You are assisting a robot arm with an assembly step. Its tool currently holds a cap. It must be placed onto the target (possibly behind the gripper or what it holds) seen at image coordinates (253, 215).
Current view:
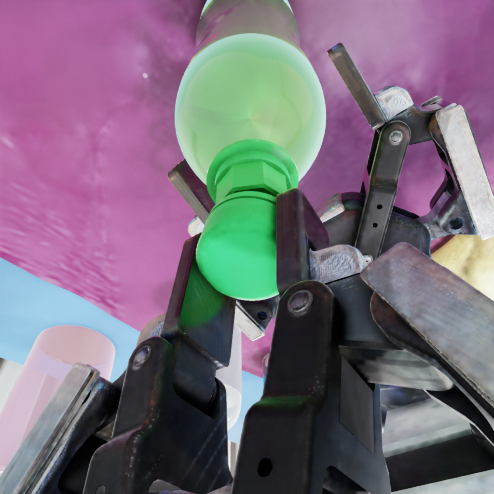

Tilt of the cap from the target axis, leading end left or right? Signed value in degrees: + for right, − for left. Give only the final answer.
9

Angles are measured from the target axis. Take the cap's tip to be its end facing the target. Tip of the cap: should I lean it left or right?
Left.

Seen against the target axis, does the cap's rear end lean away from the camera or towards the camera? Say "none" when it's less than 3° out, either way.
towards

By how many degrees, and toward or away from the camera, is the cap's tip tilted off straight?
6 degrees, away from the camera.

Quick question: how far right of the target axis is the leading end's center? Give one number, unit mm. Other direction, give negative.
0

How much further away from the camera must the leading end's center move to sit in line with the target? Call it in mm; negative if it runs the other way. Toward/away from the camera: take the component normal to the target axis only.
-3
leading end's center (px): [253, 232]
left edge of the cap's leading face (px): [206, 230]
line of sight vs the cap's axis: 37°
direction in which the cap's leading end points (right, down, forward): [0.15, -0.61, 0.78]
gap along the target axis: 5 mm
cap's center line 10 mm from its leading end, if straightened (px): [254, 255]
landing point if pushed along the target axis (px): [252, 221]
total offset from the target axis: 3 mm
